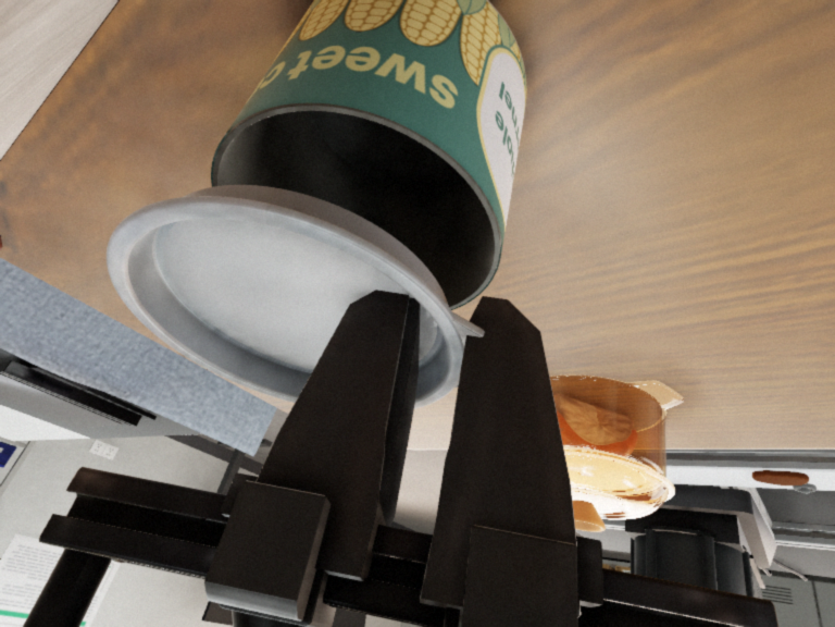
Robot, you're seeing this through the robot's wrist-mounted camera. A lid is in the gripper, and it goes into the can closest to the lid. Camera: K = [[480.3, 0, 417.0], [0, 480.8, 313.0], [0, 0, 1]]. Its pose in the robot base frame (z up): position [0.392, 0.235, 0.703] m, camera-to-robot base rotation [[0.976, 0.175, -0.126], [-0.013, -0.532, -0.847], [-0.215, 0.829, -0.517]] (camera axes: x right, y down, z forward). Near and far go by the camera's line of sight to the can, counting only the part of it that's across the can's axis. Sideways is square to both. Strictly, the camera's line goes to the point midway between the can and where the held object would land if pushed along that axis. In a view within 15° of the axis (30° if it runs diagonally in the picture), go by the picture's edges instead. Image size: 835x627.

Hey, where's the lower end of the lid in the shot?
(305, 302)
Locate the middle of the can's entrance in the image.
(355, 235)
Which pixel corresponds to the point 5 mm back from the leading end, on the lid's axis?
(297, 322)
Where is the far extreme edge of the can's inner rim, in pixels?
(328, 298)
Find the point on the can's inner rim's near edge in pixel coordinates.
(400, 131)
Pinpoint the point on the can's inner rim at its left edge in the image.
(217, 177)
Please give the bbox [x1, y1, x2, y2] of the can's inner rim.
[218, 111, 494, 312]
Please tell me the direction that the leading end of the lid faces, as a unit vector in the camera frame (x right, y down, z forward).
[0.19, -0.81, 0.56]
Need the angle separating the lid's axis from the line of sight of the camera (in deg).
59
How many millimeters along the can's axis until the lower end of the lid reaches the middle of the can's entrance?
20.2 mm
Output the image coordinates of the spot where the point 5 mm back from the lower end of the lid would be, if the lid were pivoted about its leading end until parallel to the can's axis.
(296, 323)
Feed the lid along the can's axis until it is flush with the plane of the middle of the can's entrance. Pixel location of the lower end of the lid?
(336, 227)
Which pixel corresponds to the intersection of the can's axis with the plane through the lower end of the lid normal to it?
(327, 310)
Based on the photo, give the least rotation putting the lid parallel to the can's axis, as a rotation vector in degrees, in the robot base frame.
[3, -2, 0]
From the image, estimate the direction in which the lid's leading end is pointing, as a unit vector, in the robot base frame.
[-0.03, -0.05, -1.00]
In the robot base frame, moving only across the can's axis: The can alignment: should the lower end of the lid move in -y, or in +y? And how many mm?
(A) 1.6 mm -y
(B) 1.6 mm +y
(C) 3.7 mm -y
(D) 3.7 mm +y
A
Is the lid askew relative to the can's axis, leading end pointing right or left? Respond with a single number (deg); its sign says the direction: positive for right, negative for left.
-1
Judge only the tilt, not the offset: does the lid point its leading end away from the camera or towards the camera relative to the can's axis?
Away
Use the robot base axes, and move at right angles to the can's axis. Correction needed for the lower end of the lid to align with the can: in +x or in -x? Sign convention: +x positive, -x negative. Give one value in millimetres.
4.4
